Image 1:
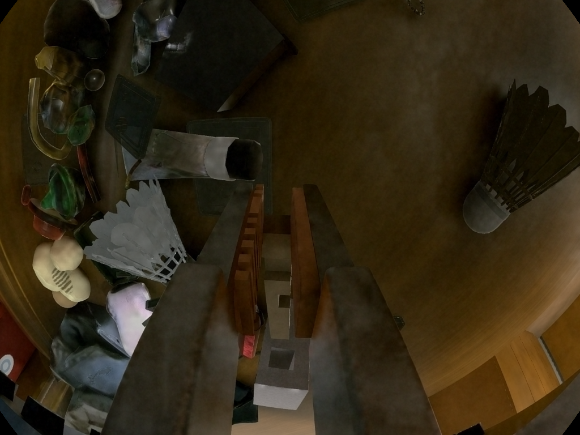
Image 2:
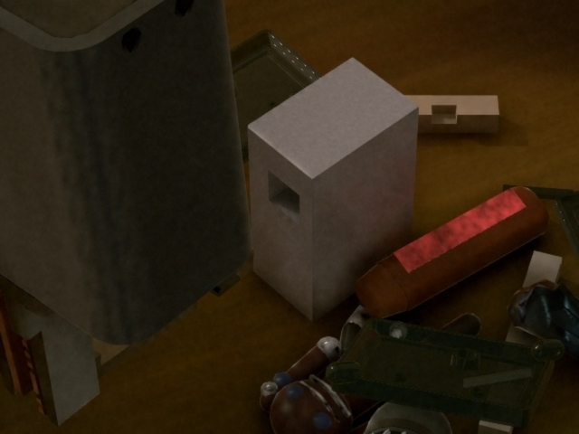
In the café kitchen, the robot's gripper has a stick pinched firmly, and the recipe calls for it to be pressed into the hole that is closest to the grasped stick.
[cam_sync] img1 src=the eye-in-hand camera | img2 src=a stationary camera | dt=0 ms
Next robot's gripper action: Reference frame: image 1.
Tilt the stick's back end 5 degrees right and 9 degrees away from the camera, pivoting on its leading end. Roll it 2 degrees clockwise, as seen from its back end. Move the stick 4.1 mm right and 5.4 mm towards the camera. Then slide it straight in.
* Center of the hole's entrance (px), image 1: (282, 358)
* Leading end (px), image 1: (280, 331)
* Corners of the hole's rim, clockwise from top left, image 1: (271, 347), (295, 350), (293, 370), (268, 366)
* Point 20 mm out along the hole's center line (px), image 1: (286, 341)
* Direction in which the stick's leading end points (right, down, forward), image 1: [-0.02, 0.79, 0.61]
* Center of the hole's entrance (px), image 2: (283, 197)
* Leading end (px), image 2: (242, 251)
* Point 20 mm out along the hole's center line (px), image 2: (233, 232)
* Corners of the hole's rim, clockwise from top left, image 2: (267, 169), (299, 195), (299, 225), (268, 200)
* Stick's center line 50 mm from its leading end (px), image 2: (121, 335)
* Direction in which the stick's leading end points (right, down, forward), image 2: [0.66, -0.46, 0.60]
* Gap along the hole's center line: 20.1 mm
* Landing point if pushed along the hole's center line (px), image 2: (292, 217)
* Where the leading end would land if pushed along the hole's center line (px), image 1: (276, 349)
